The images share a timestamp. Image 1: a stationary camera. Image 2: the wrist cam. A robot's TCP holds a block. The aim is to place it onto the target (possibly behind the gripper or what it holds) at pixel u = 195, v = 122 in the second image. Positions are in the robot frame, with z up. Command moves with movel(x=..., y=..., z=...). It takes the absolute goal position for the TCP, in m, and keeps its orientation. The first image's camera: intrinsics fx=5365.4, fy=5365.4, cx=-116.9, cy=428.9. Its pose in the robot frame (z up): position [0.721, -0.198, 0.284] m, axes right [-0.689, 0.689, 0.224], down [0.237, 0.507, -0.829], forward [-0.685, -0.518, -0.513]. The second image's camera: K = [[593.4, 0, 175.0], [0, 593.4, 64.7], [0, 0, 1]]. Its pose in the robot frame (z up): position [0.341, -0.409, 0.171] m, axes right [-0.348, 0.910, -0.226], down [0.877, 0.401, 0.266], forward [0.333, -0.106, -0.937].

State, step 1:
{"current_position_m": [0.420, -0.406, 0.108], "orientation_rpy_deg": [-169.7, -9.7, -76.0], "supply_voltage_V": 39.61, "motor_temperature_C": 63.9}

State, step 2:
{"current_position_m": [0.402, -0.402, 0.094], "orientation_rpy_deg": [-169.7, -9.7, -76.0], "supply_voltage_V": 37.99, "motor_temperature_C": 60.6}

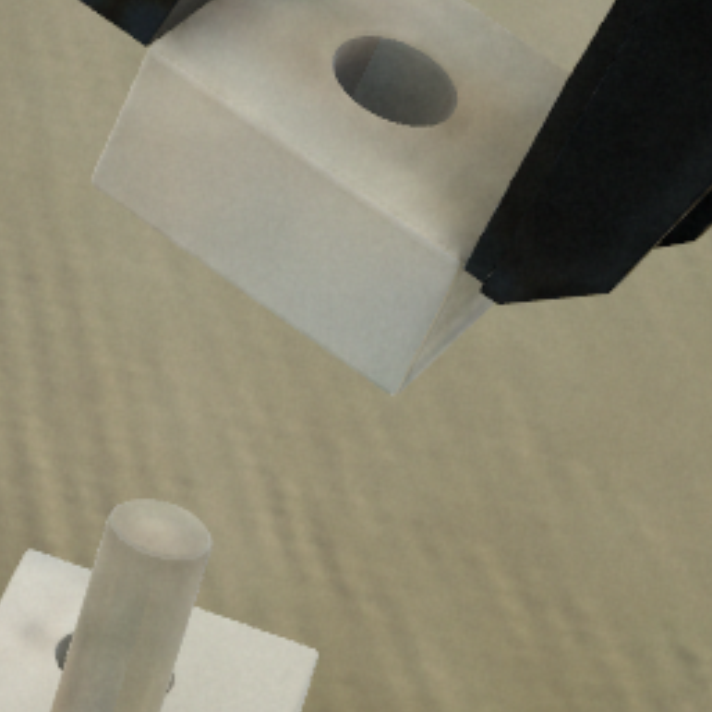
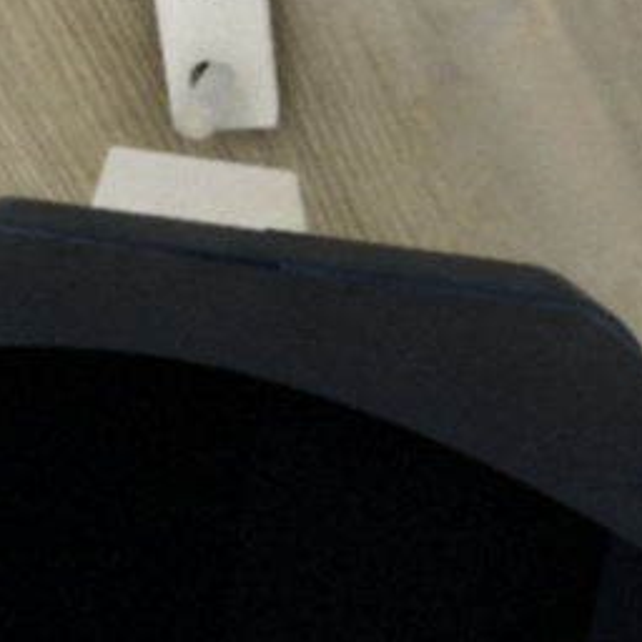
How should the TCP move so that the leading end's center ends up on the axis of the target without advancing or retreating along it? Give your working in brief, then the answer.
Now at [0.402, -0.402, 0.094]
Move by [-0.002, -0.008, 0.000]
x: 0.402 - 0.002 = 0.400
y: -0.402 - 0.008 = -0.410
z: 0.094 + 0.000 = 0.094
=> movel(x=0.400, y=-0.410, z=0.094)
